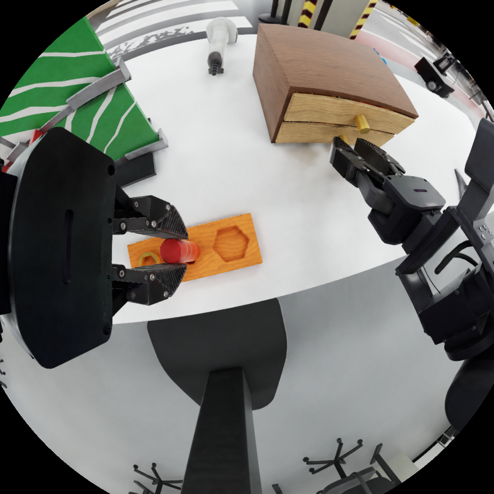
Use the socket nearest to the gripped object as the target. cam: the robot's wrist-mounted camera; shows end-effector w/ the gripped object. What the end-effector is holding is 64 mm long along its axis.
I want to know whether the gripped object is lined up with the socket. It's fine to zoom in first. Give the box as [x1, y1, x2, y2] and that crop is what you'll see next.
[130, 200, 230, 300]
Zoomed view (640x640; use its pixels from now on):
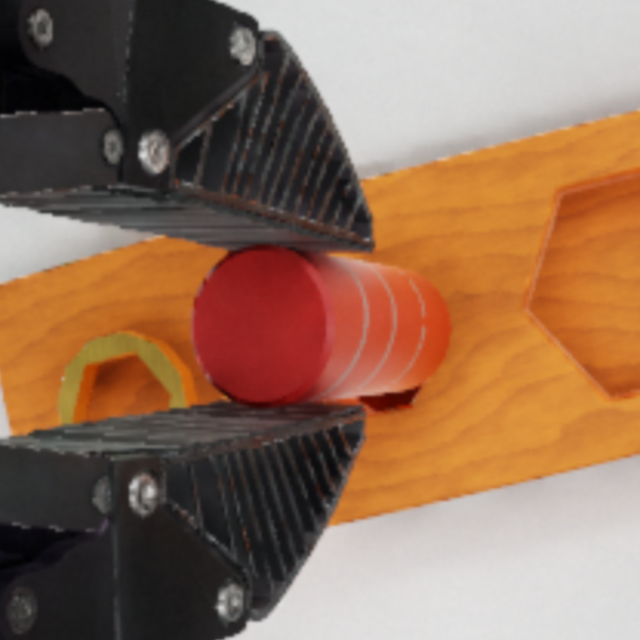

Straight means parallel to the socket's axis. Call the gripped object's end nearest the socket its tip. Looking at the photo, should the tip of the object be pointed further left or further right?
It should be pointed further left.

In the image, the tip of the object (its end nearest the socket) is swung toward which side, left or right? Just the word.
right

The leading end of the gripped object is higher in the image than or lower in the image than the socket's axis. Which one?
higher

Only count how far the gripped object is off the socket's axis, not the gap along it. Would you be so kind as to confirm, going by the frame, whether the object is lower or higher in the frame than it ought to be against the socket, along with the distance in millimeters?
Higher, 4 mm

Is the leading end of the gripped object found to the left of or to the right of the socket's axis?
right

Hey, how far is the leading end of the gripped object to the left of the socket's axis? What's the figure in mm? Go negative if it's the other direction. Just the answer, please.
-6

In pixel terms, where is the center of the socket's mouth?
(370, 347)

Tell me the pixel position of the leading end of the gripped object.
(394, 329)

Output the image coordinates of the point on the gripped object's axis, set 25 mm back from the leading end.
(349, 328)

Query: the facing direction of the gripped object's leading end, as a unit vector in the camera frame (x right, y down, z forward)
[0.04, 0.03, 1.00]

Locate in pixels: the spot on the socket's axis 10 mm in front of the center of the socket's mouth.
(357, 347)

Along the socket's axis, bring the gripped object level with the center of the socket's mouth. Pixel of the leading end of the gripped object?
(397, 329)

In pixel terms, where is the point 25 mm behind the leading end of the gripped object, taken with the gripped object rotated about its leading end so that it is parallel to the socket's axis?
(362, 328)
